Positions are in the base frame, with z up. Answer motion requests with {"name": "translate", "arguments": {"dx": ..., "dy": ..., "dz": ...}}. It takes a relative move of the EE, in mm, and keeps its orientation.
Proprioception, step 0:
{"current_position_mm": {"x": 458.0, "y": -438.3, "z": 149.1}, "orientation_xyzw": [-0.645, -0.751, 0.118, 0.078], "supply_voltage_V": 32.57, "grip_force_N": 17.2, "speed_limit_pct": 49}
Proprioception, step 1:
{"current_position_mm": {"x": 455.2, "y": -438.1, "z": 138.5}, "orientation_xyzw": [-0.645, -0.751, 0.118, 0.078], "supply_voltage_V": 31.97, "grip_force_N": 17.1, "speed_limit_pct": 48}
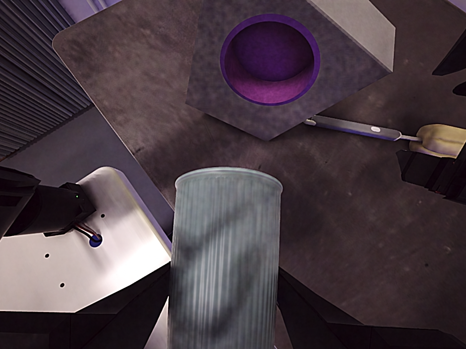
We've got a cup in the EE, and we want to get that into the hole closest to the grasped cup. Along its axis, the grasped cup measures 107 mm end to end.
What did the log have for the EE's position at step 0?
{"x": 458.0, "y": -438.3, "z": 149.1}
